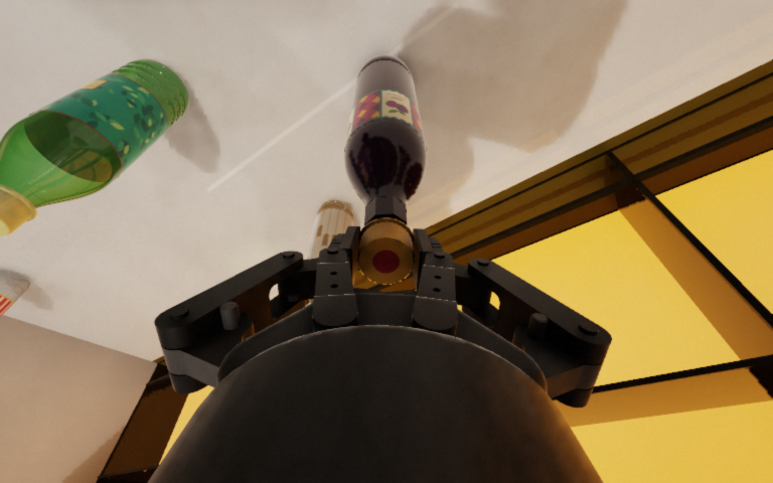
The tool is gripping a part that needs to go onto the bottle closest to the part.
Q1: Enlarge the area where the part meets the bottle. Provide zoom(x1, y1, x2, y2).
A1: zoom(320, 200, 440, 320)
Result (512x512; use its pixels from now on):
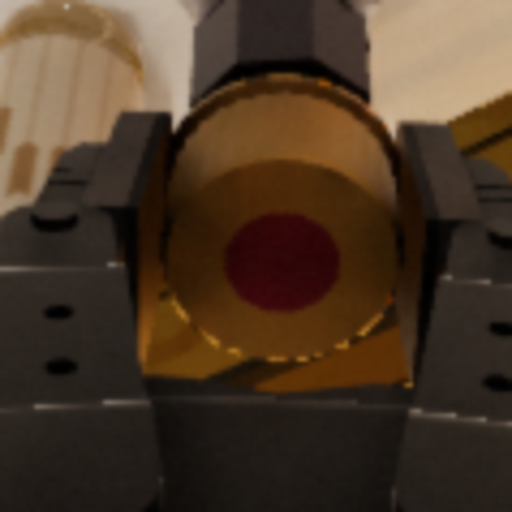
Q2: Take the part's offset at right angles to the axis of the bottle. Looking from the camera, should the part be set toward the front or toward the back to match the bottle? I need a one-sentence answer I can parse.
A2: It should be set toward the front.
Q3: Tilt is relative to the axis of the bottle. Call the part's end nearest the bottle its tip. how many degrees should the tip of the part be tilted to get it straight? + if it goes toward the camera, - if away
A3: +20°
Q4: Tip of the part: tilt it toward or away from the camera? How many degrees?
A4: Toward, 20°
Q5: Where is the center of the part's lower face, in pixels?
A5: [281, 187]
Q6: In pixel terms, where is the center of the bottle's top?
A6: [282, 127]
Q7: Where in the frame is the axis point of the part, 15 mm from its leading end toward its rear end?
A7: [282, 243]
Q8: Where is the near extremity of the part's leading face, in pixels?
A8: [282, 74]
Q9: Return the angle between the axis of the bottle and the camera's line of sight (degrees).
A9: 44 deg
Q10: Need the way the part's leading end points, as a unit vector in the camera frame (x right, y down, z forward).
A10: [0.00, -0.45, 0.89]
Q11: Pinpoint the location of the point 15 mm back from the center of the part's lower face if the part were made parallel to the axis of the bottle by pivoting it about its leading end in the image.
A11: [281, 274]
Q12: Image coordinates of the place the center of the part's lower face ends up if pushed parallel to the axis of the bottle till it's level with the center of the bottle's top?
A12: [282, 147]
